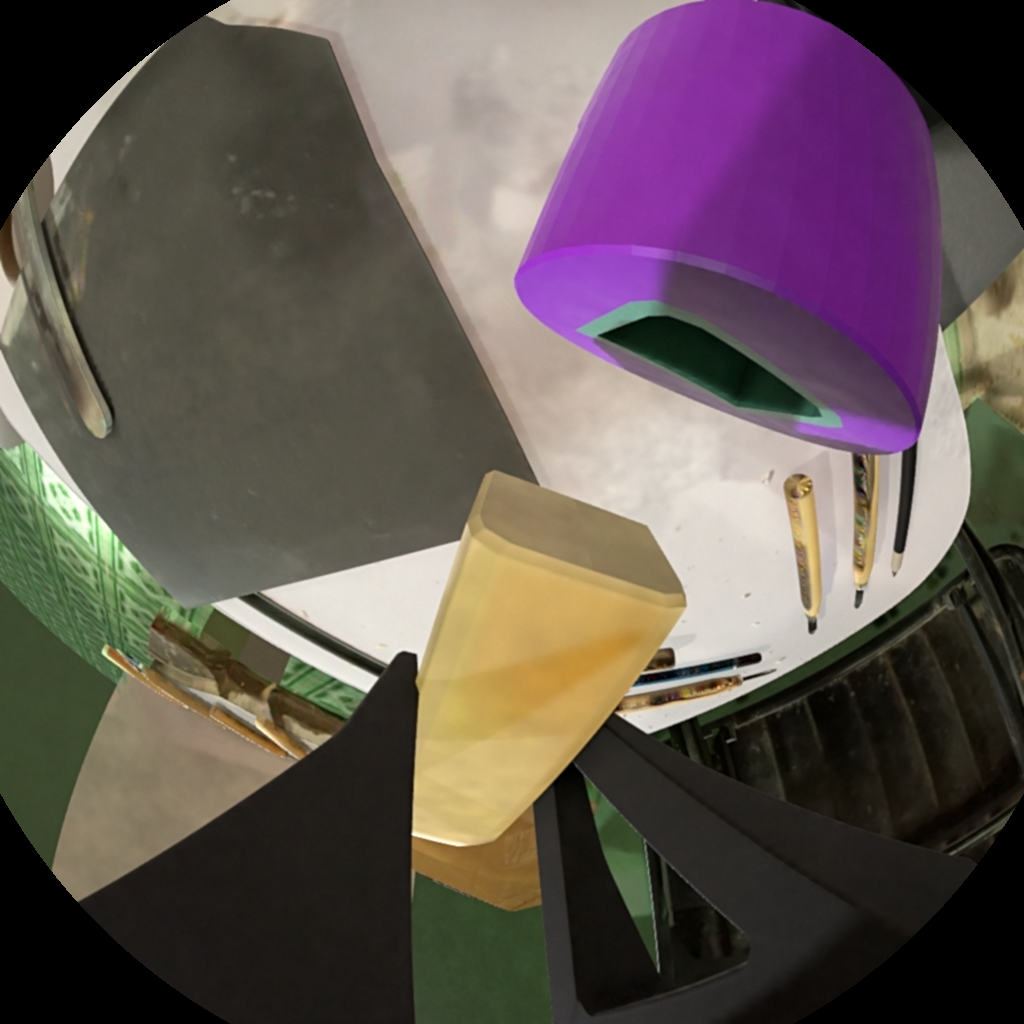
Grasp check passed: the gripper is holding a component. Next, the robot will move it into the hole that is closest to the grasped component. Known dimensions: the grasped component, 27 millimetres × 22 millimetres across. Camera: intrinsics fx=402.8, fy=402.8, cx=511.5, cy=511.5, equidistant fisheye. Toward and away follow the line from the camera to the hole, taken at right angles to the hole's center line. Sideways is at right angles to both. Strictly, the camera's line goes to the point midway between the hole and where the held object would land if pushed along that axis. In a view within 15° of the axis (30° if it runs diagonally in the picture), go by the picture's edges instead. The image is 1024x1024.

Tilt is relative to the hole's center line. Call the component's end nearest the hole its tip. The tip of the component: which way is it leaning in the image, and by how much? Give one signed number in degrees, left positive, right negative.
-3°

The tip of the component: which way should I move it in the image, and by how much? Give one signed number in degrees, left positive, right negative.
3°

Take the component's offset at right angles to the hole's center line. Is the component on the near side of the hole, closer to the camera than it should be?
Yes

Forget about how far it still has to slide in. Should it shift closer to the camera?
No

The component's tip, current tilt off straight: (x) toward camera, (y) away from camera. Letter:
x

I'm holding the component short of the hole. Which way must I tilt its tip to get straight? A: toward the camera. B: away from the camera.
B

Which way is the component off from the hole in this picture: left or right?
left
